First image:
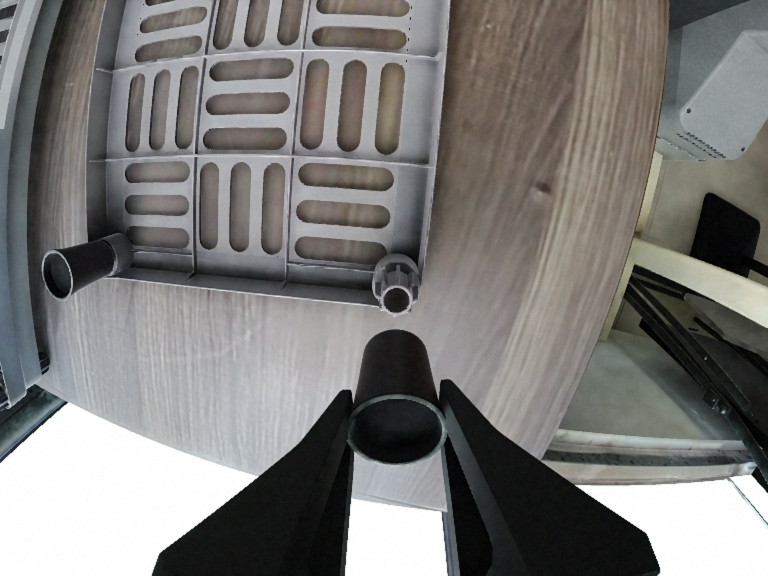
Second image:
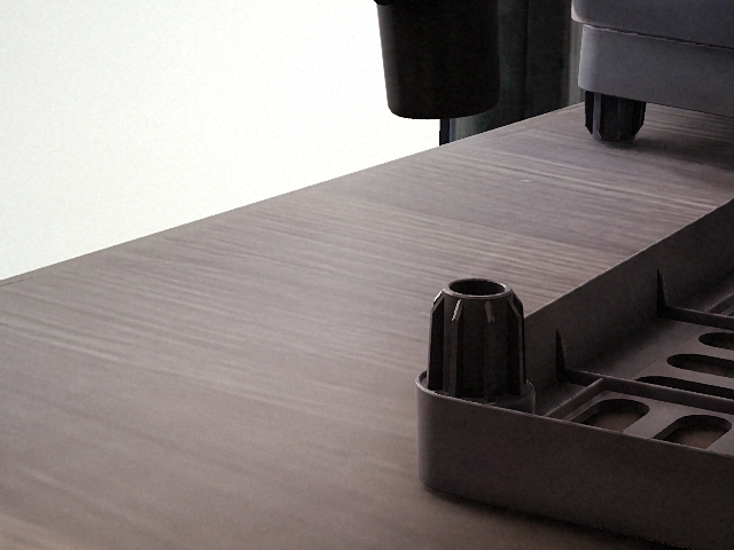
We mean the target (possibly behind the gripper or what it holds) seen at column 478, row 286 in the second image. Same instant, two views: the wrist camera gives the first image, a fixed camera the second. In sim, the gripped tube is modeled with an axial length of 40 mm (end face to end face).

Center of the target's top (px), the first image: (396, 300)
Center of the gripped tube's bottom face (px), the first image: (395, 355)
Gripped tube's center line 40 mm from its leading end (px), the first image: (396, 434)
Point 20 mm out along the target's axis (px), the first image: (396, 317)
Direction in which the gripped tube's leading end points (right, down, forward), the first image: [0.02, -0.38, 0.92]
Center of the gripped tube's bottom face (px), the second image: (444, 108)
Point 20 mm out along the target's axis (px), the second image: (480, 190)
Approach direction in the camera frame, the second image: [-0.02, 0.96, 0.29]
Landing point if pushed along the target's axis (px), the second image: (440, 280)
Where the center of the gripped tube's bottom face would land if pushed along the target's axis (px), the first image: (395, 318)
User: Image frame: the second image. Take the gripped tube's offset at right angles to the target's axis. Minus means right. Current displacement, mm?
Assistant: 7.6 mm
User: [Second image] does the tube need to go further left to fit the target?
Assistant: no
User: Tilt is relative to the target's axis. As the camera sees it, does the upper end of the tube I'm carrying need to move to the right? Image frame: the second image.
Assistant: Yes
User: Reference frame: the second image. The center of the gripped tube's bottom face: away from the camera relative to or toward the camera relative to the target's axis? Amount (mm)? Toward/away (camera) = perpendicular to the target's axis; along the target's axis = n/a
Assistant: Away, 3.6 mm
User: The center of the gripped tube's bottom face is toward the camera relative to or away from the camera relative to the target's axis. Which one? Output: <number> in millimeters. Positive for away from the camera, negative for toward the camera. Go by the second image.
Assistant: 3.6
